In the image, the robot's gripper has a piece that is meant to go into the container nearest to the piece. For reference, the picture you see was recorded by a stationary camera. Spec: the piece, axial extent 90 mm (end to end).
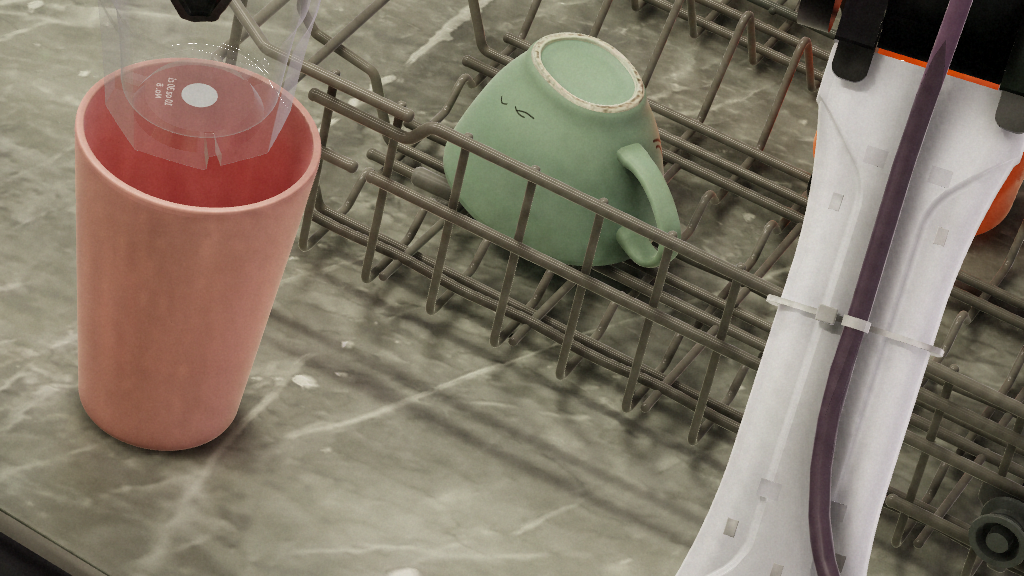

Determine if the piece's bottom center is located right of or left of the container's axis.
Left
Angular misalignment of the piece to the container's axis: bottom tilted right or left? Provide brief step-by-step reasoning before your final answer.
Bottom at [198, 108]
30 mm back along its center line: [204, 44]
If it were straight, that would be at [208, 41]
The difference has a component of 3.5 px left
At about 2.85 px/mm, that's 3.5 / 2.85 = 1.2 mm
Its top leans asin(1.2 / 30) = 2° that way, so its bottom points right
=> Right
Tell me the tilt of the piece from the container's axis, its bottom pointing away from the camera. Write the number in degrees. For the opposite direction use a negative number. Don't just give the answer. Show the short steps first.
If it were straight, the piece would be seen about 52° from end-on
It's seen about 49° from end-on
Its top leans 52 - 49 = 3° toward the camera, so its bottom points away from the camera
=> 3
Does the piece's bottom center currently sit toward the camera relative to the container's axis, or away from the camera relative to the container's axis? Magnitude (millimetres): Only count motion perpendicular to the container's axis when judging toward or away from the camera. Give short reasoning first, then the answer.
Bottom at [198, 108], container at [199, 132]
Gap along the axis ≈ 3.2 mm
Pushed straight in, it lands at [197, 115]
Its miss has a component of 16.8 px away from the camera
Scale that way ≈ 1.73 px/mm
Offset = 16.8 / 1.73 = 9.7 mm
=> Away, 9.7 mm
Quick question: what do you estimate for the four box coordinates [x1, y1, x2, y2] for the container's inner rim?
[84, 61, 313, 206]
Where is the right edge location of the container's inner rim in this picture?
[313, 150]
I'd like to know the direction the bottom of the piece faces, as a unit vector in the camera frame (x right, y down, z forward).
[-0.13, 0.72, 0.68]
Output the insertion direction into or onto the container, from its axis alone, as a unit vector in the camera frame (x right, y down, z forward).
[-0.17, 0.75, 0.64]
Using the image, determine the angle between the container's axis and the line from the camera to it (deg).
52°
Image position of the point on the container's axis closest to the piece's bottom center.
[200, 125]
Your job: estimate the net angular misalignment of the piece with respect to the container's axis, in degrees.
4°
